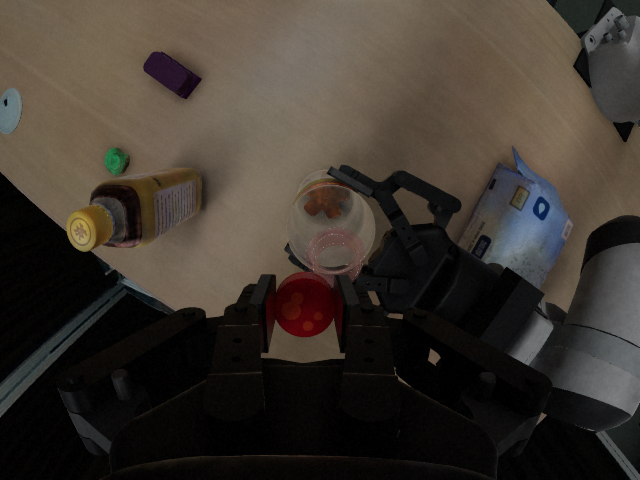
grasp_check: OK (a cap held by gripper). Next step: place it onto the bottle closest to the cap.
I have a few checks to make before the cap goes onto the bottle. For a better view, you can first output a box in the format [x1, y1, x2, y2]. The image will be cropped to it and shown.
[210, 200, 380, 370]
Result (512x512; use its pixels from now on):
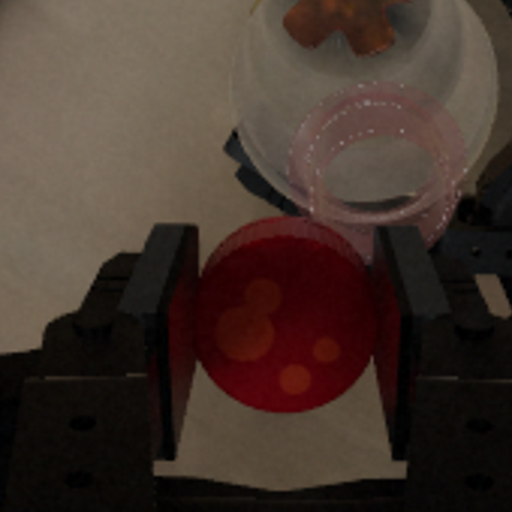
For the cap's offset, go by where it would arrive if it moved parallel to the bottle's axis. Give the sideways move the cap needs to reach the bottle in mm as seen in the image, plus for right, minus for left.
+17.6 mm
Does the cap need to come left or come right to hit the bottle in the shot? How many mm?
Right, 17.6 mm
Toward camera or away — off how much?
14.4 mm away from the camera.
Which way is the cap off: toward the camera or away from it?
Away from the camera, 14.4 mm.
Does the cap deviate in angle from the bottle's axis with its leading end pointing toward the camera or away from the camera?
away
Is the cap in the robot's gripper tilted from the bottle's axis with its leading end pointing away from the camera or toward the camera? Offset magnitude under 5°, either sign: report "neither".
away
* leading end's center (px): (285, 301)
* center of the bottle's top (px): (382, 199)
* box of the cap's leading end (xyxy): [197, 215, 372, 383]
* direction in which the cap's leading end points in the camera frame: [-0.05, -0.09, 0.99]
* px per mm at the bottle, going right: 6.0
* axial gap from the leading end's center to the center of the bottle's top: 6.5 mm
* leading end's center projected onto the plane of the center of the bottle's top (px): (285, 284)
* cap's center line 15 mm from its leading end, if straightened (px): (283, 345)
